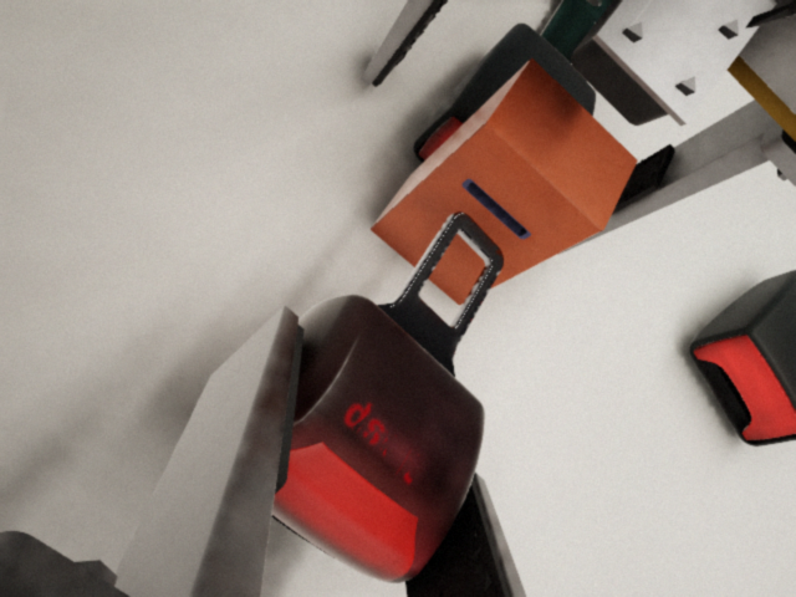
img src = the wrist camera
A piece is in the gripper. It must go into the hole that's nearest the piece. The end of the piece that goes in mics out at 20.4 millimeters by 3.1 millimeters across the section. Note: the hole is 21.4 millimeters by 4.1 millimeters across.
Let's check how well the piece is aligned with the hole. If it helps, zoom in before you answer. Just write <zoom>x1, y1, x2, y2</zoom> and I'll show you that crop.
<zoom>280, 0, 710, 430</zoom>
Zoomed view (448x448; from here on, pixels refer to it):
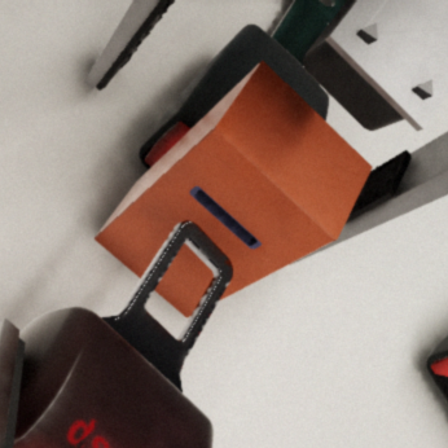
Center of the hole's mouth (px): (225, 218)
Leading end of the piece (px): (210, 242)
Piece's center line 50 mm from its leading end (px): (113, 399)
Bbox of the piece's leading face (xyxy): [183, 215, 236, 267]
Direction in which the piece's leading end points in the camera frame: [0.49, -0.75, 0.45]
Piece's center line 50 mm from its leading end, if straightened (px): (114, 395)
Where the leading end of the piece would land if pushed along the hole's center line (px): (230, 210)
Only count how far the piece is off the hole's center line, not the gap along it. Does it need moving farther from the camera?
Yes.
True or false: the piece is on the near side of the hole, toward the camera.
True
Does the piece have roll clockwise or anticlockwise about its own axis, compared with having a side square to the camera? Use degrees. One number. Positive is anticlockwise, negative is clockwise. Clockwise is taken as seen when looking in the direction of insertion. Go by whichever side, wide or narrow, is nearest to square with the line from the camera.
-26
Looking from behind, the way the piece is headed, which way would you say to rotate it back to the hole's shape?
Counterclockwise.
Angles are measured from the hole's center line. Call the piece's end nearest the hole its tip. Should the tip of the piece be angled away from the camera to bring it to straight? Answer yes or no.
yes
